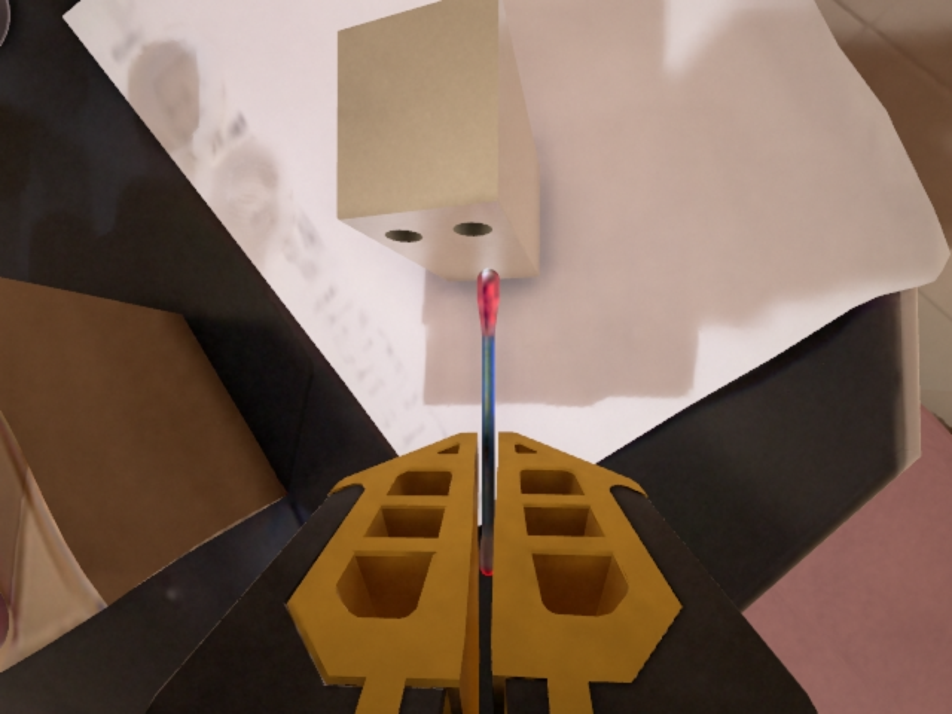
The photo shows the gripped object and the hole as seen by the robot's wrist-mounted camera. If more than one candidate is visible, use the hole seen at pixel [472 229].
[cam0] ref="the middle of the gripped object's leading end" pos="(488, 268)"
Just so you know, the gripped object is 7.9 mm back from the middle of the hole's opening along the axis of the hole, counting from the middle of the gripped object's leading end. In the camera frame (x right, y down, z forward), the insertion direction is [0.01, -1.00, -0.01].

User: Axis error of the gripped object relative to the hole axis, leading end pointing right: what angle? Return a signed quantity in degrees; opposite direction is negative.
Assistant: -0.3
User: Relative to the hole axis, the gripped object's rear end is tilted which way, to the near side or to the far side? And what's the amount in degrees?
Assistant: near side, 0.1°
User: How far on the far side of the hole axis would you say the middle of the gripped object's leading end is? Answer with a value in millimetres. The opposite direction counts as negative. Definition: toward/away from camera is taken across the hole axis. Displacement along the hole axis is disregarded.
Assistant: 6.7
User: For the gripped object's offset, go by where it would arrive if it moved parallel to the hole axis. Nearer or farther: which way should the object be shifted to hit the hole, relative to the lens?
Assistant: Nearer
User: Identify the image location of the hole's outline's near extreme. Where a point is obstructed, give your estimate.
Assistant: (472, 222)
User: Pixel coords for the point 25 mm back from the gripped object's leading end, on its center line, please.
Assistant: (488, 363)
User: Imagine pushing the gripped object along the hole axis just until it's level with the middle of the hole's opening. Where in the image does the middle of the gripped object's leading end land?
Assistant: (488, 238)
